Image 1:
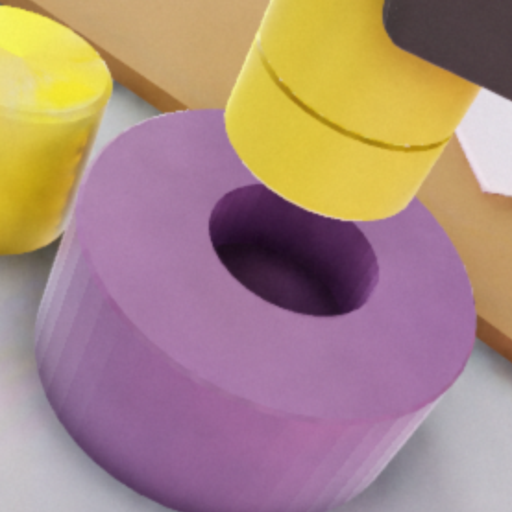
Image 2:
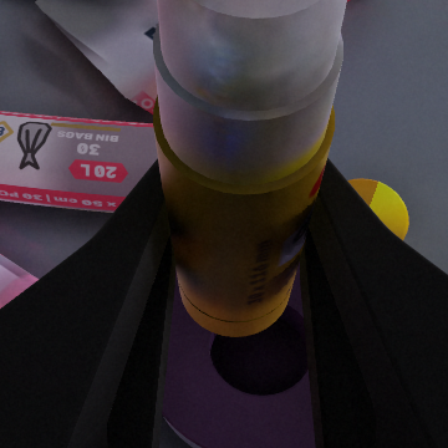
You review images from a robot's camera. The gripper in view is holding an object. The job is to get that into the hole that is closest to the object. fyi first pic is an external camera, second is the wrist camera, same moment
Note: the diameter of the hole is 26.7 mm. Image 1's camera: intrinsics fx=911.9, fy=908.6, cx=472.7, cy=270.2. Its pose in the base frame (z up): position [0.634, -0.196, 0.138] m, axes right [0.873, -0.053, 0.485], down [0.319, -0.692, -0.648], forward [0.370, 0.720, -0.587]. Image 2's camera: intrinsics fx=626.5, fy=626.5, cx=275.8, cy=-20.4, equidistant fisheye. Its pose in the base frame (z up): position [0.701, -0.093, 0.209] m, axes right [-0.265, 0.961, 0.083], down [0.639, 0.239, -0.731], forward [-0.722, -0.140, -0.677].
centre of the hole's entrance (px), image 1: [297, 247]
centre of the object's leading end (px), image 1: [322, 151]
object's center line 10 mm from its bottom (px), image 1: [354, 90]
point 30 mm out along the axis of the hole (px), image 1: [383, 94]
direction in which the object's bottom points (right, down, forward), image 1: [-0.48, 0.64, 0.60]
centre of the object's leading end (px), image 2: [235, 286]
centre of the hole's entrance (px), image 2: [262, 345]
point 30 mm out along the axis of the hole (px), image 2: [271, 313]
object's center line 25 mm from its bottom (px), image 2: [237, 242]
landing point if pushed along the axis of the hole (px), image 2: [232, 316]
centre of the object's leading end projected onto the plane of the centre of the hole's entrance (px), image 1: [253, 279]

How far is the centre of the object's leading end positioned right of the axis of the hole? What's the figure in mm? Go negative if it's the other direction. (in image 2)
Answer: -9

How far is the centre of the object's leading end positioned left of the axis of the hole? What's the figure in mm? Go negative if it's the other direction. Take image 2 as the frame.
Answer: 9

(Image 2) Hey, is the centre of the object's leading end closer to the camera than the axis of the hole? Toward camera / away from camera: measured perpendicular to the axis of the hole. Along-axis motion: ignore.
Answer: no

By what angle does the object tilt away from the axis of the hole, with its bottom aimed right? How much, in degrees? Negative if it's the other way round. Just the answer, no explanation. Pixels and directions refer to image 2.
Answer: 1

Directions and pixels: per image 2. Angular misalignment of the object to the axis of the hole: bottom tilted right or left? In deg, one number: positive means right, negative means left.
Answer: 1

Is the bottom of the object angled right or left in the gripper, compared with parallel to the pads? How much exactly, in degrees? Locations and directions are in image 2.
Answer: 0°

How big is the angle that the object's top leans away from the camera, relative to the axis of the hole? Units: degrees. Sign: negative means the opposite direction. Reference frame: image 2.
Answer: 1
